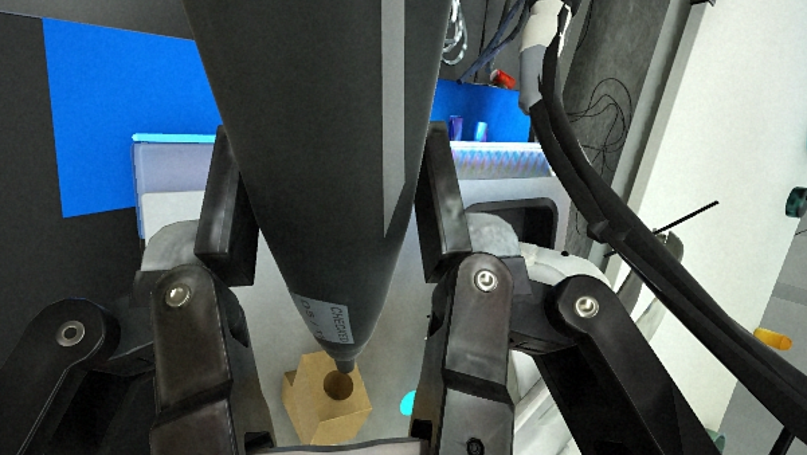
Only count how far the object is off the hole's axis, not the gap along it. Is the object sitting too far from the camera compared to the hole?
No

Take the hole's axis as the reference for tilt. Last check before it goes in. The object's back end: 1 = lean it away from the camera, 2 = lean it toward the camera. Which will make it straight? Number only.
1

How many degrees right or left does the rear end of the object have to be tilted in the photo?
10° right.
